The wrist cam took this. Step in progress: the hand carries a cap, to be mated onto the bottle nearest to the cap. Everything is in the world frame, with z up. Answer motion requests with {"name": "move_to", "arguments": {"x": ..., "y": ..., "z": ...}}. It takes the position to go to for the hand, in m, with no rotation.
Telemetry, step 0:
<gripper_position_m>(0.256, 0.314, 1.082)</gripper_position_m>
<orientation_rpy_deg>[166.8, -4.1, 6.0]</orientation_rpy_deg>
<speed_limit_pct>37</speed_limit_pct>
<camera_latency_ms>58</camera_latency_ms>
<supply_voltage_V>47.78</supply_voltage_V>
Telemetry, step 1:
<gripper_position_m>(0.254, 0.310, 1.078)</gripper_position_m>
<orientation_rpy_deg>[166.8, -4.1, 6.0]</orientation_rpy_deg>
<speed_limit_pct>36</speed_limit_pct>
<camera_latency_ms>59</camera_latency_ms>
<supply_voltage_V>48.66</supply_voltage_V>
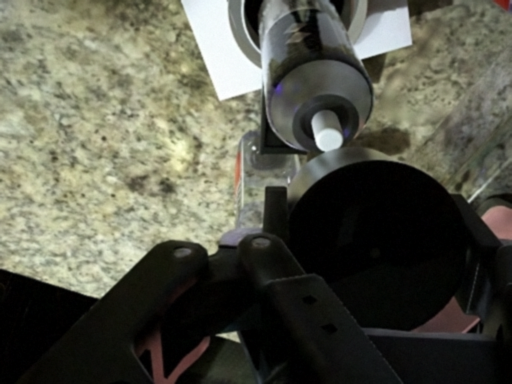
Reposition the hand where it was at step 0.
{"name": "move_to", "arguments": {"x": 0.256, "y": 0.314, "z": 1.082}}

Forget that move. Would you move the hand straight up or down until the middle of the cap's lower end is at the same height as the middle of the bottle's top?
{"name": "move_to", "arguments": {"x": 0.254, "y": 0.310, "z": 1.037}}

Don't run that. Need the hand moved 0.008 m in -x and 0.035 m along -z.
{"name": "move_to", "arguments": {"x": 0.246, "y": 0.310, "z": 1.043}}
